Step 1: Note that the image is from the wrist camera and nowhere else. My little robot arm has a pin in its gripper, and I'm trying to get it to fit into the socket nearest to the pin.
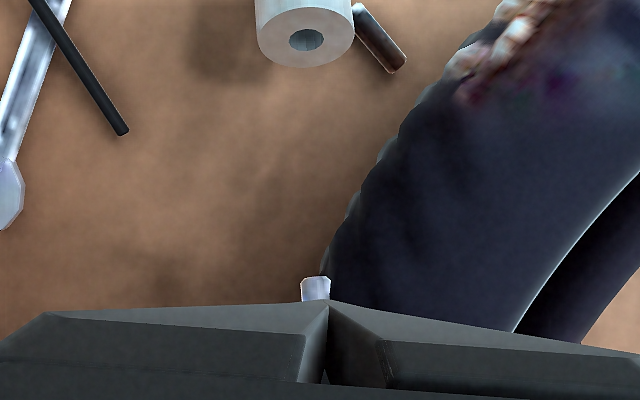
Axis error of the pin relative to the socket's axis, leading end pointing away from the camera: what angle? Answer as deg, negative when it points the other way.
-0.1
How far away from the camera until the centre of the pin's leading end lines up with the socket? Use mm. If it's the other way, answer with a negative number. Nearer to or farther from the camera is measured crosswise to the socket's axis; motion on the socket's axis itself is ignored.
-8.6
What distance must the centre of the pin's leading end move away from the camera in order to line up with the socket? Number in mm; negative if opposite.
-8.6
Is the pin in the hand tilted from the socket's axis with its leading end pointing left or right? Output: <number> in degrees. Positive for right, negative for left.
-0.1
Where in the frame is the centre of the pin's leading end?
x=315, y=277
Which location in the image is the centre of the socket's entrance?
x=306, y=40
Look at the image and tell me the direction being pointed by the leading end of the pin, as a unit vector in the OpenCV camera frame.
[-0.10, -0.96, 0.28]
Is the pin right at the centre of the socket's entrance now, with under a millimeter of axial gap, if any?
no
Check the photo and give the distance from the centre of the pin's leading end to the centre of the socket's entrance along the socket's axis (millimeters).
61.8 mm
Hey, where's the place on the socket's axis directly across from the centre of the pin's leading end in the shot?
x=329, y=272
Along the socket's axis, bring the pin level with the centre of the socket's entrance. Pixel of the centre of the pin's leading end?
x=295, y=60
